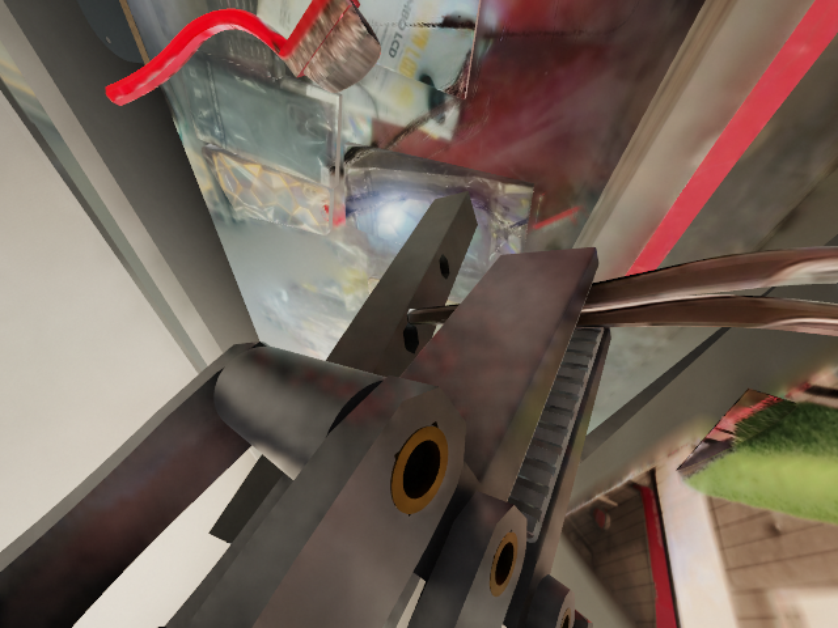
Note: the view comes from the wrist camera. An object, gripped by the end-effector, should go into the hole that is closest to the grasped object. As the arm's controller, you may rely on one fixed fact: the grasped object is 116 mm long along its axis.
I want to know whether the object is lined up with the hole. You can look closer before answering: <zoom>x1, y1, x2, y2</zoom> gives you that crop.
<zoom>350, 250, 490, 390</zoom>
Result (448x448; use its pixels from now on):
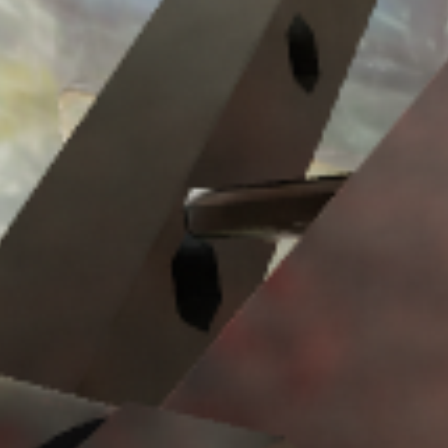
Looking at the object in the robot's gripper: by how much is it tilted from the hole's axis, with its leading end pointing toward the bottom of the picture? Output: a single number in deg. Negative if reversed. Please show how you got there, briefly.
Leading end at (195, 214)
10 mm back along its center line: (278, 209)
If it were straight, that would be at (282, 208)
The difference has a component of 1.3 px toward the bottom of the picture
At about 10.08 px/mm, that's 1.3 / 10.08 = 0.1 mm
Its rear end leans asin(0.1 / 10) = 1° that way, so its leading end points toward the top of the picture
Answer: -1
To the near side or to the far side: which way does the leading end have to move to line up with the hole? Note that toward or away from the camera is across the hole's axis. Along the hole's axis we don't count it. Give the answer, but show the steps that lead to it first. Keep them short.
Leading end at (195, 214), hole at (197, 282)
Gap along the axis ≈ 1.5 mm
Pushed straight in, it lands at (182, 215)
Its miss has a component of 11.5 px to the near side
Scale that way ≈ 4.74 px/mm
Offset = 11.5 / 4.74 = 2.4 mm
Answer: far side
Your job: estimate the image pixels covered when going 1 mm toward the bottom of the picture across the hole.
9.4
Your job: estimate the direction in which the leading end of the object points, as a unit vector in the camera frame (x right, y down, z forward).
[-0.83, 0.05, 0.55]
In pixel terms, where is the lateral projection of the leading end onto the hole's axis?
(209, 281)
